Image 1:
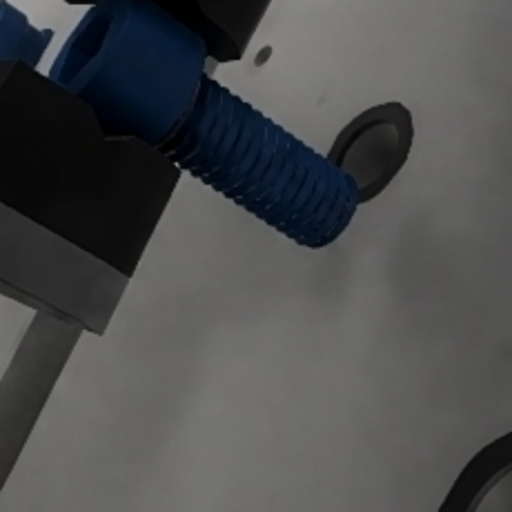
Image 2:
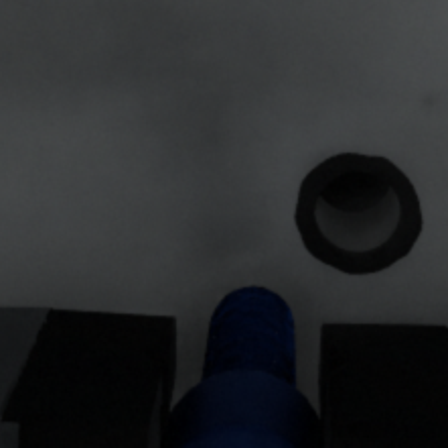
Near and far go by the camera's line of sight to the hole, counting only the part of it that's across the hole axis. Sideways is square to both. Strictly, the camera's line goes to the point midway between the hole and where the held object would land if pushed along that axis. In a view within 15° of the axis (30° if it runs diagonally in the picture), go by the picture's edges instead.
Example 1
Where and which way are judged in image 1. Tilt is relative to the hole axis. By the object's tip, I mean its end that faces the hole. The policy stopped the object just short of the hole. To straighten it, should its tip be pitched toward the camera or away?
Its tip should be pitched away from the camera.
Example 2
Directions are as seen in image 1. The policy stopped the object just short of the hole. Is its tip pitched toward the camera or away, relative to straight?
Its tip is pitched toward the camera.
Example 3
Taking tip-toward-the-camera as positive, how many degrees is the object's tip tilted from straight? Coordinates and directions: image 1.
5 degrees
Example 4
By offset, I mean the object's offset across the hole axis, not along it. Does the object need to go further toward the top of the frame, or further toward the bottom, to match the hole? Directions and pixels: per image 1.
Further toward the top
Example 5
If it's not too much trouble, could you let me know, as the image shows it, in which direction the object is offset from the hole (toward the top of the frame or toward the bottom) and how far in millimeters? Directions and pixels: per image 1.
Toward the bottom of the frame, 7 mm
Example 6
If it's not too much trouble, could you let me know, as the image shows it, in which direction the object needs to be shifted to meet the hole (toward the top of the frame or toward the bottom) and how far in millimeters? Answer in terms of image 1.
Toward the top of the frame, 7 mm
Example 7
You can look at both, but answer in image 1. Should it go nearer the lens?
No
